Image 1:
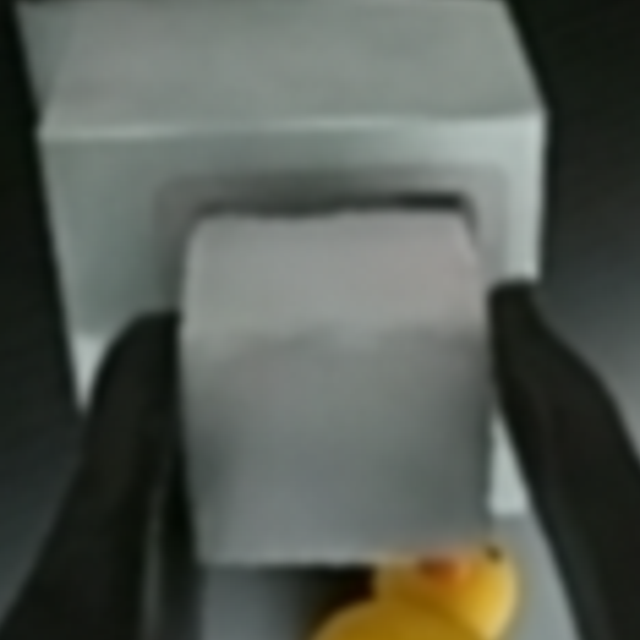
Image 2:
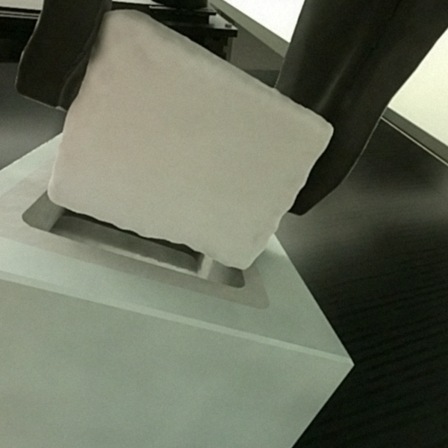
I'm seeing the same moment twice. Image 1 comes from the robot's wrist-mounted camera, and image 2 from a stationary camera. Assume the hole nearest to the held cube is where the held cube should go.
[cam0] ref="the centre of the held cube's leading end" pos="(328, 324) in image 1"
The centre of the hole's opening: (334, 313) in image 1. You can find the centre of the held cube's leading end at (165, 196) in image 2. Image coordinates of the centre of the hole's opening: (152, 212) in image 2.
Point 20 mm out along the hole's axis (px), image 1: (339, 415)
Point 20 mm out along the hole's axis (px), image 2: (192, 122)
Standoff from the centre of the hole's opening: 5 mm
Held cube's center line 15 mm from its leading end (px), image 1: (331, 389)
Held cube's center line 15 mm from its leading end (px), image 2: (198, 128)

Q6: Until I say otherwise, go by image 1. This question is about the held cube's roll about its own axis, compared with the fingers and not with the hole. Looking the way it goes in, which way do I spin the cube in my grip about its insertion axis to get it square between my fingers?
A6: Counterclockwise

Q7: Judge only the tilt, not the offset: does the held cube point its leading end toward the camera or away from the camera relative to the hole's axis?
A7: Away

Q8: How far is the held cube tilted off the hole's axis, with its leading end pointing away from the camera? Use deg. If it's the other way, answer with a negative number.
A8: +7.3
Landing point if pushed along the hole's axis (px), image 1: (327, 302)

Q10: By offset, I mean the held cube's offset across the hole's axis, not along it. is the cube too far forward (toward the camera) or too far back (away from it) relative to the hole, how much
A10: too far forward, 2 mm
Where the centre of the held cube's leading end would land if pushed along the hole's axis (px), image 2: (156, 217)

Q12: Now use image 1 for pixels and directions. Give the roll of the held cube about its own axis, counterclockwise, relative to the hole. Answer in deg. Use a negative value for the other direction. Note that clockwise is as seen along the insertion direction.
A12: -1.0
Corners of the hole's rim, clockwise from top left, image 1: (181, 201), (477, 188), (472, 415), (204, 426)

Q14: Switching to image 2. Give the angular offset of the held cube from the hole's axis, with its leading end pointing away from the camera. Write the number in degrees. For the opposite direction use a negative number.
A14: +7.2

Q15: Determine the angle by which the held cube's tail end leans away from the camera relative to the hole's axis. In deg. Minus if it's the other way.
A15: -7.2

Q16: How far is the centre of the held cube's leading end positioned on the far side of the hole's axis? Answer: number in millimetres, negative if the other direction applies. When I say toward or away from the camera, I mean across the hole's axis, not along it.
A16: -2

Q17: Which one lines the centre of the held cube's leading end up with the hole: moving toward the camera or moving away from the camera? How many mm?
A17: 2 mm away
